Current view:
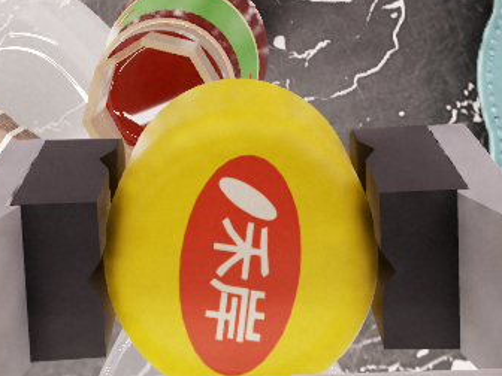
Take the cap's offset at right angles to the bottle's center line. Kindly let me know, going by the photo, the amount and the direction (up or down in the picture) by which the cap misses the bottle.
Down, 5.3 mm

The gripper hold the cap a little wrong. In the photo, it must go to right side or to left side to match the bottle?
Left side

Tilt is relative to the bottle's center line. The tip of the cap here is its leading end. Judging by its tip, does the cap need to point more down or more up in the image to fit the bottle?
down
